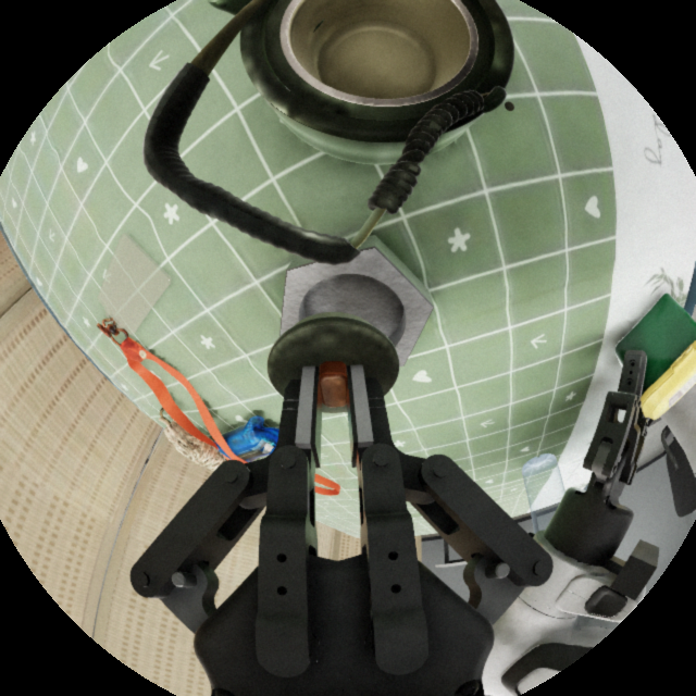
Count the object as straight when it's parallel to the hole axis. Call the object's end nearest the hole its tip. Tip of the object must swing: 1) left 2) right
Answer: 2

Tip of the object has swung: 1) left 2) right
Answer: 1

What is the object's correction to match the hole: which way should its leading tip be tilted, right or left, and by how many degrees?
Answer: Right, 7 degrees

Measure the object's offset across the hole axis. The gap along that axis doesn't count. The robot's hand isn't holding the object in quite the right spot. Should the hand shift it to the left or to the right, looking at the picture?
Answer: It should shift it to the right.
